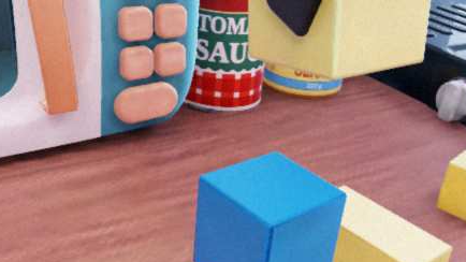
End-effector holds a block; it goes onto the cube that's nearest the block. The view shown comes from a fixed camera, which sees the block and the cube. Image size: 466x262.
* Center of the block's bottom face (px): (334, 60)
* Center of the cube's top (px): (273, 184)
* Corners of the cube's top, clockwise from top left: (196, 174), (276, 149), (350, 193), (270, 227)
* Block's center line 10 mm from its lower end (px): (337, 16)
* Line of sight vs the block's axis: 78°
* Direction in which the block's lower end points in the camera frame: [-0.02, 0.91, 0.41]
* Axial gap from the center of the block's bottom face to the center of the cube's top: 35.9 mm
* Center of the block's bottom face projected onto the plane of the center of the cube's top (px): (310, 191)
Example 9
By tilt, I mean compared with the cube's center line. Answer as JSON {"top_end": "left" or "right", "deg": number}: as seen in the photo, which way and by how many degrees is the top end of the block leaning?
{"top_end": "left", "deg": 7}
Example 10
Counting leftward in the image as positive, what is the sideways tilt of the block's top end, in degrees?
7°
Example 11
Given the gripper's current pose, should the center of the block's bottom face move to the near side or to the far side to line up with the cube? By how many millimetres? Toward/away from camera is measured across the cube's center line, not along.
Far side, 0.6 mm
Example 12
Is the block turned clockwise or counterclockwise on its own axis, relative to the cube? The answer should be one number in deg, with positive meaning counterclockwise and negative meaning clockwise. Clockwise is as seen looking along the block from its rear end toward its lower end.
-3
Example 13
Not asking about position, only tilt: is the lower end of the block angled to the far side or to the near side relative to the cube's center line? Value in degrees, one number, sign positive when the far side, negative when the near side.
-6
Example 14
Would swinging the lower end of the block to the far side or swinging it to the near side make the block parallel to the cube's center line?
Far side
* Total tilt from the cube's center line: 9°
